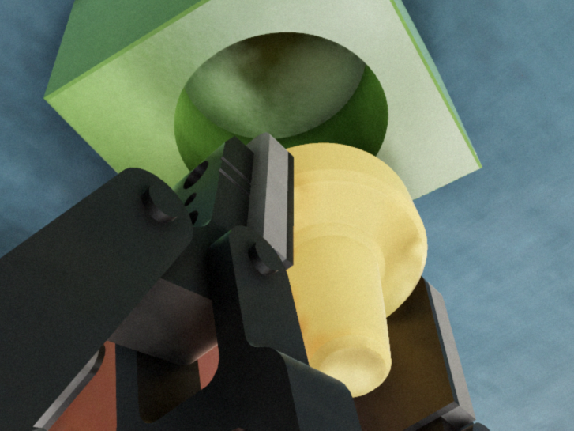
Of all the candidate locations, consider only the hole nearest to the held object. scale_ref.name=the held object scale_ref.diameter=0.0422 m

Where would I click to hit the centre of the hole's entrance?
(281, 129)

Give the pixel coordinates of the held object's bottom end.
(317, 227)

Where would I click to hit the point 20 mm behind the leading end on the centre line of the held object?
(326, 284)

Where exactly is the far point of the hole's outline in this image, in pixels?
(294, 208)

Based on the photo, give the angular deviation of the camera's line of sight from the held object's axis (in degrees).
34

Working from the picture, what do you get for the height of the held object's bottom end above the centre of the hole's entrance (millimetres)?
7.2

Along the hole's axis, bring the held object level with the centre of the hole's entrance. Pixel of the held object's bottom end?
(314, 206)

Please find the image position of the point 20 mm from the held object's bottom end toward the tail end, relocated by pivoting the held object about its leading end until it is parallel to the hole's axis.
(329, 296)

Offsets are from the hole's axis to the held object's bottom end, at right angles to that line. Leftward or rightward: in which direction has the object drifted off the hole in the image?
Rightward

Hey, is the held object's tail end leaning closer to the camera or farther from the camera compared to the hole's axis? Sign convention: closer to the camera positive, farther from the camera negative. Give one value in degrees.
10

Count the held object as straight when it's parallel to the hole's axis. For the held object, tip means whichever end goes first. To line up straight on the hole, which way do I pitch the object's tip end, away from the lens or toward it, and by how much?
Toward the lens, 10°

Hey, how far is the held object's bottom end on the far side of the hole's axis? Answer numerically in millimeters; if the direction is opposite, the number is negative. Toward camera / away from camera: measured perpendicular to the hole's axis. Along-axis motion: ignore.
22.0
